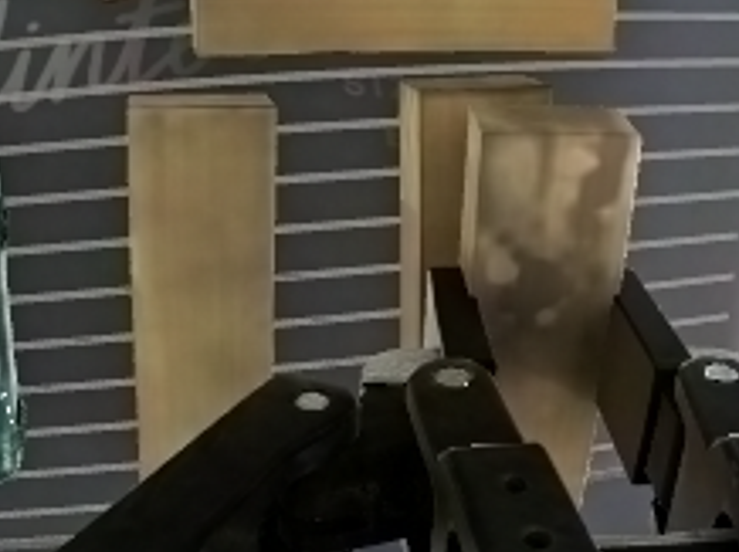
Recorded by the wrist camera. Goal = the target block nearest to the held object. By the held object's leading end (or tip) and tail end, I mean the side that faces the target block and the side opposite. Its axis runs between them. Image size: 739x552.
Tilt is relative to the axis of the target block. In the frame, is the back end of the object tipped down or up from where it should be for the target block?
down

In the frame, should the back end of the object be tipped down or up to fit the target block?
up

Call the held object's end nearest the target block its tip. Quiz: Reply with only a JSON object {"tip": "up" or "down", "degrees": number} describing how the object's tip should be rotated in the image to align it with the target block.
{"tip": "down", "degrees": 8}

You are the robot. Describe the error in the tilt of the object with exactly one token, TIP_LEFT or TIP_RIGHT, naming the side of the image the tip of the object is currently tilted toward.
TIP_RIGHT

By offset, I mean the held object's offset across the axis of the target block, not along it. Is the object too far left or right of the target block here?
right
